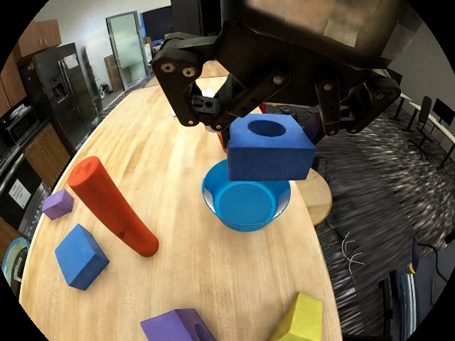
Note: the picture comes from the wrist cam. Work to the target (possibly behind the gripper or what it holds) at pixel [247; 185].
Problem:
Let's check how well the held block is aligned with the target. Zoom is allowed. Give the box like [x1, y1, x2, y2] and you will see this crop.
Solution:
[140, 60, 350, 270]
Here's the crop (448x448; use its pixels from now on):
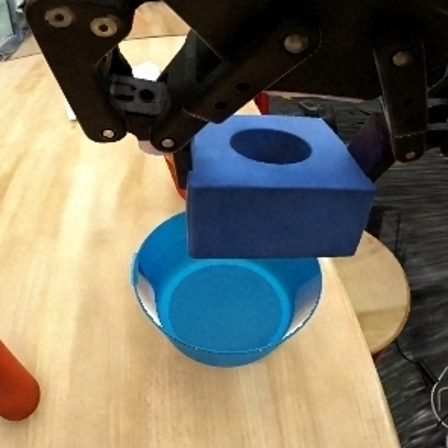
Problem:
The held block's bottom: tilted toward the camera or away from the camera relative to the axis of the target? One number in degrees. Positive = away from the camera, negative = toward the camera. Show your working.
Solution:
If it were straight, the held block would be seen about 49° from end-on
It's seen about 56° from end-on
Its rear end leans 56 - 49 = 7° away from the camera, so its bottom points toward the camera
So: -7
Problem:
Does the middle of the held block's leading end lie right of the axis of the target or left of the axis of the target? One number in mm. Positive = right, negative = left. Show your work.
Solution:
Bottom at (261, 209), target at (229, 267)
Gap along the axis ≈ 53.7 mm
Pushed straight in, it lands at (251, 274)
Its miss has a component of 23.1 px right
Scale that way ≈ 1.61 px/mm
Offset = 23.1 / 1.61 = 14.3 mm
So: 14.3
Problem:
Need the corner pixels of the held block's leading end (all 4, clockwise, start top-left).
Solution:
(186, 172), (312, 174), (356, 259), (184, 261)
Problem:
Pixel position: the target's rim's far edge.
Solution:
(237, 206)
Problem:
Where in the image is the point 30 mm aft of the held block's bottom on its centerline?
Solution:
(268, 156)
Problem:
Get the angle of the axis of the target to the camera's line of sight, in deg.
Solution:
39°
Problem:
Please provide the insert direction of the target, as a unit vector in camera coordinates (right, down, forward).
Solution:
[0.04, 0.70, 0.72]
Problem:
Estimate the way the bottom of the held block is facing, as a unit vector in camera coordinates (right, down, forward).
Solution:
[0.01, 0.78, 0.63]
